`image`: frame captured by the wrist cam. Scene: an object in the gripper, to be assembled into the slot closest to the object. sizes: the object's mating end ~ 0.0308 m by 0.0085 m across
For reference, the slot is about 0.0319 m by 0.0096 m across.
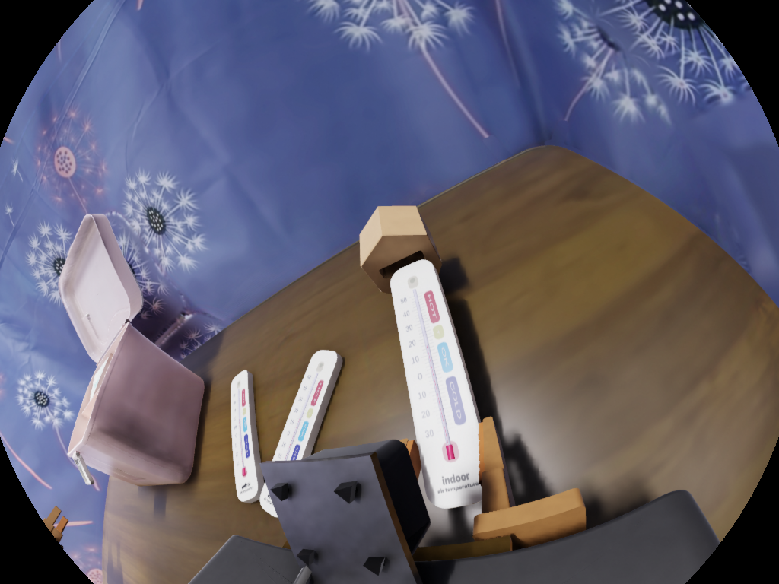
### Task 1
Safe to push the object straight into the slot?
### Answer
No. Tilt the object's tail end 6.4 degrees nearer to the camera, pivoting on its leading end. Move the object 5.2 mm to the left and 1.6 mm nearer to the camera. Then push it straight in.
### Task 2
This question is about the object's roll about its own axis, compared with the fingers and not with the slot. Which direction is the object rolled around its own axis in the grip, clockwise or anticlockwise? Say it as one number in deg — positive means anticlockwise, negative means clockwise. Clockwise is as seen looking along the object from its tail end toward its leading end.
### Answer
-0.5
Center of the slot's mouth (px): (402, 265)
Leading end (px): (411, 267)
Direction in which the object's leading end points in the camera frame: [-0.13, -0.76, 0.63]
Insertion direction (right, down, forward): [-0.10, -0.69, 0.72]
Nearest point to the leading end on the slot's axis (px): (403, 267)
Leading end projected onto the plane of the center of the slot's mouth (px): (410, 265)
